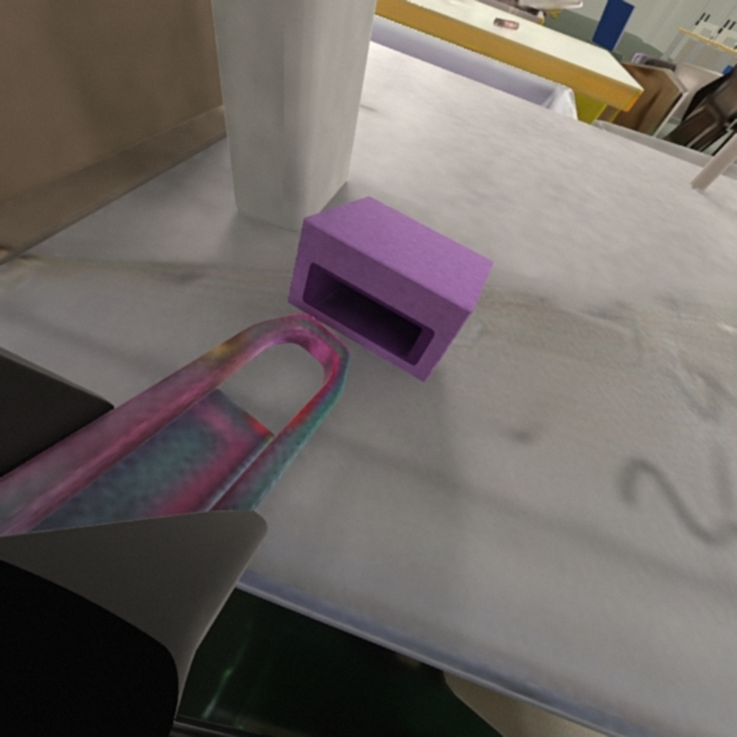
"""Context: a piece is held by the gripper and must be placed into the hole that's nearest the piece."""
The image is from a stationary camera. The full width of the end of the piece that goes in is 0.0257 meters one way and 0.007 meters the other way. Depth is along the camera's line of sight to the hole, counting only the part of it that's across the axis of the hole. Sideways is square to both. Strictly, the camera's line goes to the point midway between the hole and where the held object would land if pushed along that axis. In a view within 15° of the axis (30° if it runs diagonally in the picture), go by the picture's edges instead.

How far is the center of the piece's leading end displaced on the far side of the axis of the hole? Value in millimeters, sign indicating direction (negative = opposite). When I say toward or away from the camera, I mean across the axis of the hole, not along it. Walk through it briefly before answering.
Leading end at [324, 338], hole at [364, 315]
Gap along the axis ≈ 1.1 mm
Pushed straight in, it lands at [326, 336]
Its miss has a component of 42.2 px farther from the camera
Scale that way ≈ 2.99 px/mm
Offset = 42.2 / 2.99 = 14.1 mm
=> 14.1

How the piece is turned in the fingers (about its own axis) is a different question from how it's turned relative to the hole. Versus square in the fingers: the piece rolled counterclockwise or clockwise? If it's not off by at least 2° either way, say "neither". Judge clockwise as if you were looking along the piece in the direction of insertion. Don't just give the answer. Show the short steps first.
Across its leading end, its midline runs from [301, 318] to [347, 358]
Square in the fingers, that would run from [299, 324] to [350, 353]
So it's rolled about 15° clockwise
=> clockwise

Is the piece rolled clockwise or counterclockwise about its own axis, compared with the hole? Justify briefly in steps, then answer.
Across its leading end, its midline runs from [301, 318] to [347, 358]
Matched to the hole, that would run from [299, 323] to [350, 353]
So it's rolled about 13° clockwise
=> clockwise
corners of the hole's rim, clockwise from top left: [320, 270], [423, 328], [406, 358], [311, 303]
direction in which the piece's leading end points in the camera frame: [0.41, -0.53, 0.75]
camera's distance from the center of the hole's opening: 8.2 cm
